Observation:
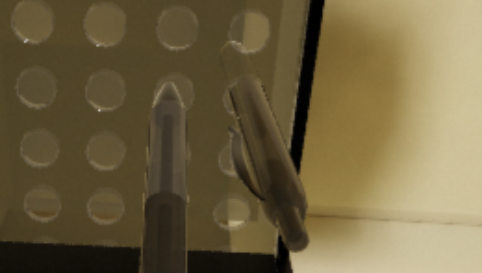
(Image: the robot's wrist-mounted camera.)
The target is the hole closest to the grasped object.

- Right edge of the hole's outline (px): (192, 97)

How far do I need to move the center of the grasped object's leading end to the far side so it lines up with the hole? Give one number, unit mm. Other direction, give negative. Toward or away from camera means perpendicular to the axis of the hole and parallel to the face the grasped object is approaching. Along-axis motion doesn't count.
3.9

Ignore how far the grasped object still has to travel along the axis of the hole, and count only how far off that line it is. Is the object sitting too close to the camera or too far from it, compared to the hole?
Too close
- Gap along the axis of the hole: 2.6 mm
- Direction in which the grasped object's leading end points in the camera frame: [0.02, -0.72, 0.69]
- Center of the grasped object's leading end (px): (168, 85)

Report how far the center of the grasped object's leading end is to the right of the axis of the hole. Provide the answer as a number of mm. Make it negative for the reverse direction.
-1.7
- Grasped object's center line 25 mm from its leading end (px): (167, 136)
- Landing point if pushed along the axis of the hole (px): (169, 82)
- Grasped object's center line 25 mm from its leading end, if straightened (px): (166, 118)
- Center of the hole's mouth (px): (174, 95)

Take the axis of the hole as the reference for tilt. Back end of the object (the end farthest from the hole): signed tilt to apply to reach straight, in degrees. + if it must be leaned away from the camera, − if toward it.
-12°
